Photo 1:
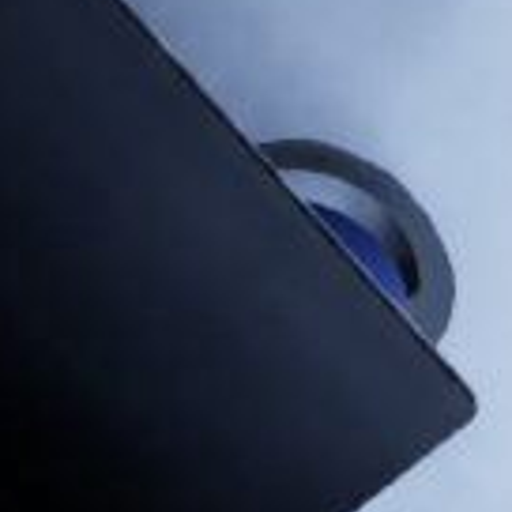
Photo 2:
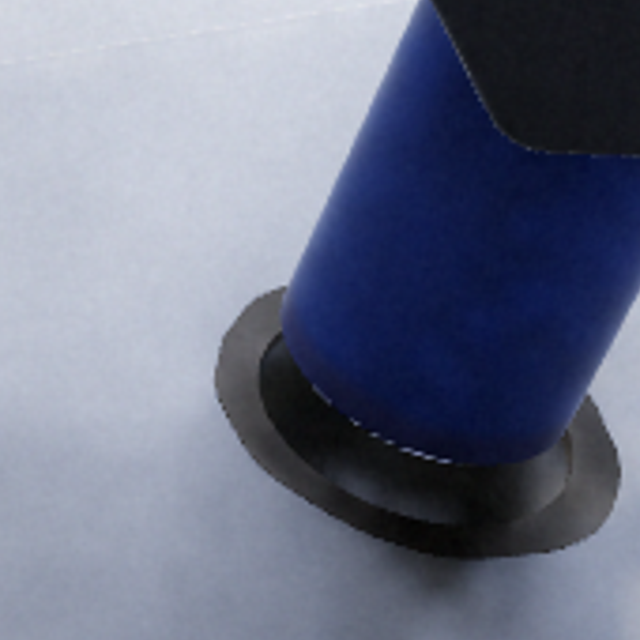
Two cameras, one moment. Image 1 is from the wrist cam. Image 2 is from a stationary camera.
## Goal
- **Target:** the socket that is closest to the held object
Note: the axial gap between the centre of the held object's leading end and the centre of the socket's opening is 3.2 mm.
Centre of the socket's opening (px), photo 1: [302, 276]
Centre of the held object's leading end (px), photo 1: [299, 293]
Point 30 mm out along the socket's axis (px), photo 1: [206, 507]
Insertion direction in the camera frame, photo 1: [0.20, -0.51, 0.84]
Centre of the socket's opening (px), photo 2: [416, 414]
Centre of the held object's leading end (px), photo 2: [424, 363]
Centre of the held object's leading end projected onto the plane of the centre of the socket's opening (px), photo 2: [405, 411]
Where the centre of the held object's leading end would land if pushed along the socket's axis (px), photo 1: [308, 271]
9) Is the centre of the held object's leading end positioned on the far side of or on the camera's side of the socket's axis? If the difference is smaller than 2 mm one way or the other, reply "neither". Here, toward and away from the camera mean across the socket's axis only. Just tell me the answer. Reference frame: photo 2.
neither
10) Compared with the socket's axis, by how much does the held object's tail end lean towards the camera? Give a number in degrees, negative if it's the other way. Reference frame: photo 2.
0.2
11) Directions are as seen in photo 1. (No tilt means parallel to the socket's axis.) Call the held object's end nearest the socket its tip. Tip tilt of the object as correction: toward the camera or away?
As correction, the tip should be tilted 2.9° away from the camera.
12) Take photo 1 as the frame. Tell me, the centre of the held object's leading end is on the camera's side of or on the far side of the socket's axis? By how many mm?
Camera's side, 0.5 mm
